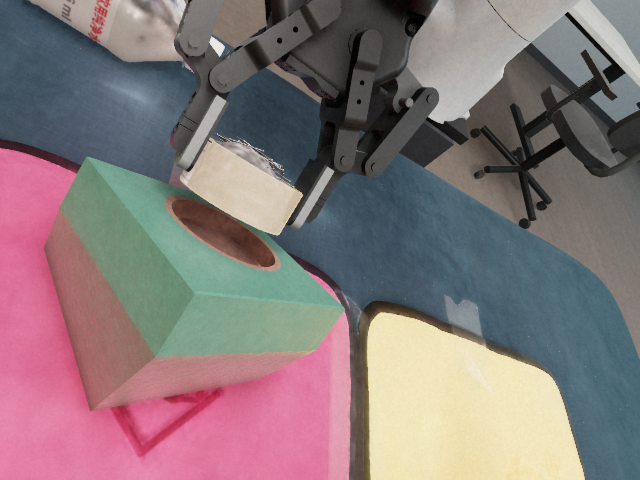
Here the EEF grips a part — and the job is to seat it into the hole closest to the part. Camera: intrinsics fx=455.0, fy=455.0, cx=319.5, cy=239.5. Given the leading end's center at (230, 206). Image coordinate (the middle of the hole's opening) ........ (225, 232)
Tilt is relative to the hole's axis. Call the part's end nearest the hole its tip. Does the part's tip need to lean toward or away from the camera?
It needs to lean away from the camera.

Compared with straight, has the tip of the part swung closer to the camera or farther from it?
closer

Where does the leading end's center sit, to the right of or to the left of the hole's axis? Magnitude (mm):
left, 5 mm

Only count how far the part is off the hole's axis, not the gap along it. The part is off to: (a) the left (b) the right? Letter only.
a

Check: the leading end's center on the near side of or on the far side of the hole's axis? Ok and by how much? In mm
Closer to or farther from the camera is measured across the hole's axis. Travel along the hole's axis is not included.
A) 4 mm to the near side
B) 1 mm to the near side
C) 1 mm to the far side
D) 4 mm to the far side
D

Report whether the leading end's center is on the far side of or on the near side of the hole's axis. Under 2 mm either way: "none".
far side

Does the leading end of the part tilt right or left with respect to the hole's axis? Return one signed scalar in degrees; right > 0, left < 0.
+1

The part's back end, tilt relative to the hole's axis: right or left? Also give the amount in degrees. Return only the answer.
left, 1°
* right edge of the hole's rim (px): (275, 261)
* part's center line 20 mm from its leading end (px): (250, 173)
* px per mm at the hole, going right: 2.0
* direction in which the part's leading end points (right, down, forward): [-0.52, 0.85, 0.09]
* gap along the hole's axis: 12 mm
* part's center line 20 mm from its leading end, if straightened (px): (250, 174)
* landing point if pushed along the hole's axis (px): (219, 225)
